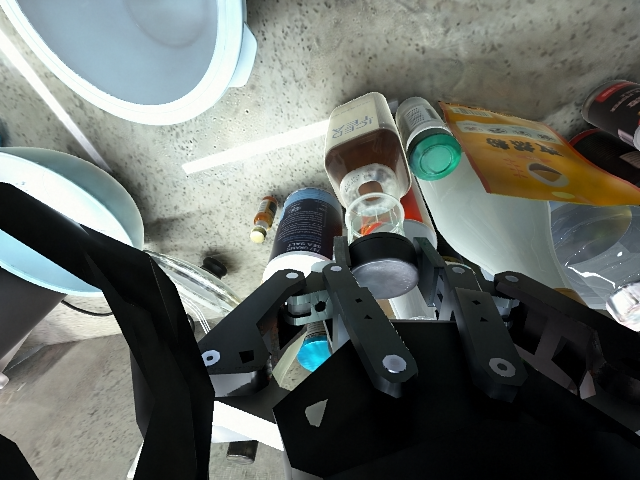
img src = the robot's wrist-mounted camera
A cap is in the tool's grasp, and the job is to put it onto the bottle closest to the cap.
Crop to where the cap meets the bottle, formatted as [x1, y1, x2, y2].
[310, 170, 440, 300]
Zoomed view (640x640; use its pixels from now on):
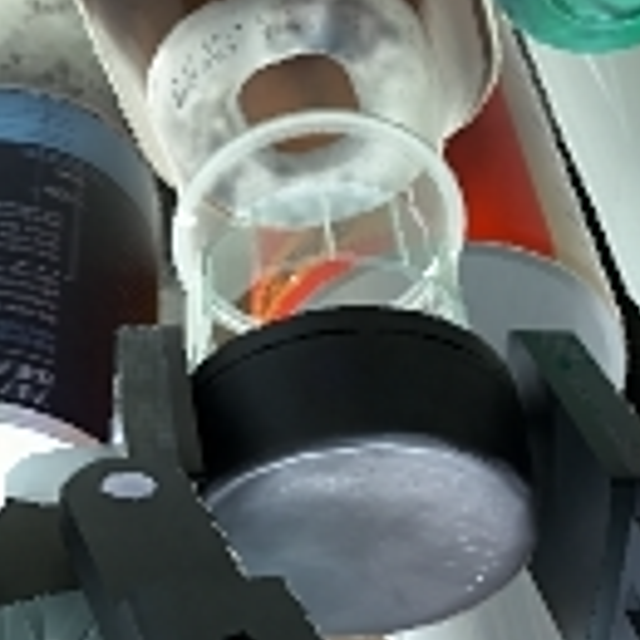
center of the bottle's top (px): (330, 366)
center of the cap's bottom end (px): (340, 421)
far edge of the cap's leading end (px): (353, 521)
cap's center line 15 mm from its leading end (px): (355, 527)
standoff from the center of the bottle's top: 10.0 mm
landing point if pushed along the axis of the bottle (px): (333, 365)
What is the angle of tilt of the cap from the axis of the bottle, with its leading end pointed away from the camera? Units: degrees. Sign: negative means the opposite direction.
-8
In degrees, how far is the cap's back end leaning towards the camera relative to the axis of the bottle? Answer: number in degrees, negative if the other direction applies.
-8
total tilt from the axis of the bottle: 8°
